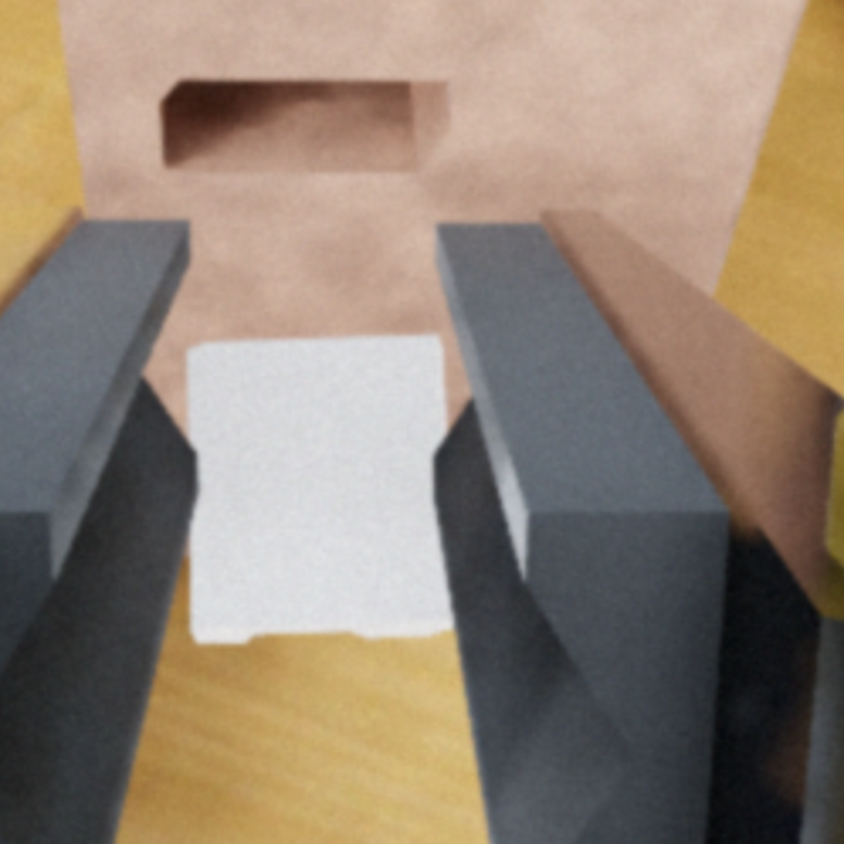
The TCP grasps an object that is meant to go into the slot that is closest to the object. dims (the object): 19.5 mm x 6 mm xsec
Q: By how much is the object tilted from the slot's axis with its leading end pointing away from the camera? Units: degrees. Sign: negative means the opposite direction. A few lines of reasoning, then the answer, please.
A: If it were straight, the object would be seen about 52° from end-on
It's seen about 70° from end-on
Its rear end leans 70 - 52 = 18° away from the camera, so its leading end points toward the camera
Answer: -18
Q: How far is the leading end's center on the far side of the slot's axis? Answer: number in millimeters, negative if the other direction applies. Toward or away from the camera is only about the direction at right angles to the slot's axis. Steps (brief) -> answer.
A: Leading end at (316, 352), slot at (307, 128)
Gap along the axis ≈ 23.3 mm
Pushed straight in, it lands at (305, 129)
Its miss has a component of 1.5 px away from the camera
Scale that way ≈ 8.67 px/mm
Offset = 1.5 / 8.67 = 0.2 mm
Answer: 0.2
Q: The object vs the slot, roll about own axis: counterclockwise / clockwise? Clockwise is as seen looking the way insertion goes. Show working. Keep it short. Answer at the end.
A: Across its leading end, its midline runs from (189, 356) to (442, 348)
Matched to the slot, that would run from (189, 353) to (441, 351)
So it's rolled about 4° counterclockwise
Answer: counterclockwise
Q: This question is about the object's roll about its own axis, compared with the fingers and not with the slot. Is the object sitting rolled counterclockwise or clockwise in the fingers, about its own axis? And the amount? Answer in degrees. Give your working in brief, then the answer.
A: Across its leading end, its midline runs from (189, 356) to (442, 348)
Square in the fingers, that would run from (189, 355) to (442, 349)
So it's rolled about 2° counterclockwise
Answer: counterclockwise, 2 degrees
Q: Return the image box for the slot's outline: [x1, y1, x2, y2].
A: [160, 79, 451, 173]
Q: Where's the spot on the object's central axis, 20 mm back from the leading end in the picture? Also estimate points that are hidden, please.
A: (324, 605)
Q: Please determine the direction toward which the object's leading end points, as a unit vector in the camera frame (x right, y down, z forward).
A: [-0.04, -0.98, 0.21]
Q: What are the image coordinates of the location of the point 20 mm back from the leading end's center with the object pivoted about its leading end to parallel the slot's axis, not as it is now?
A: (327, 575)
